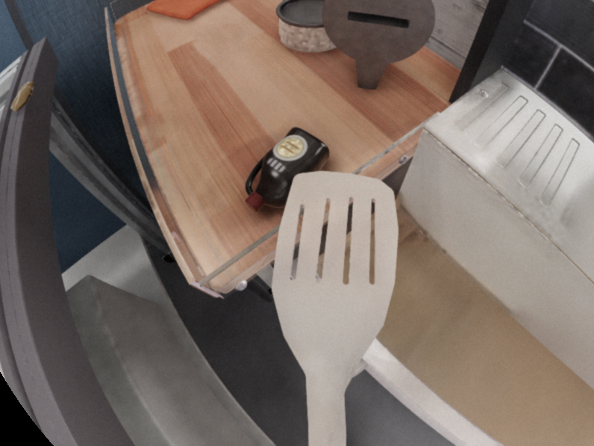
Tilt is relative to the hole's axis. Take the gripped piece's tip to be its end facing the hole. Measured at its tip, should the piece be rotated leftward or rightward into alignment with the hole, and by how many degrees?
Rightward, 2°

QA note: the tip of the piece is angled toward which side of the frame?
Left

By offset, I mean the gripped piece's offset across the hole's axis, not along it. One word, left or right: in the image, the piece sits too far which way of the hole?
left

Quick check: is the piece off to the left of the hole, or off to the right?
It's off to the left.

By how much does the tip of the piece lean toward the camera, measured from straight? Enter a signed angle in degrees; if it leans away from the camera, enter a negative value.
-11°

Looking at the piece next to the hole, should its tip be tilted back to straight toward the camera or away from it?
Its tip should be tilted back toward the camera.
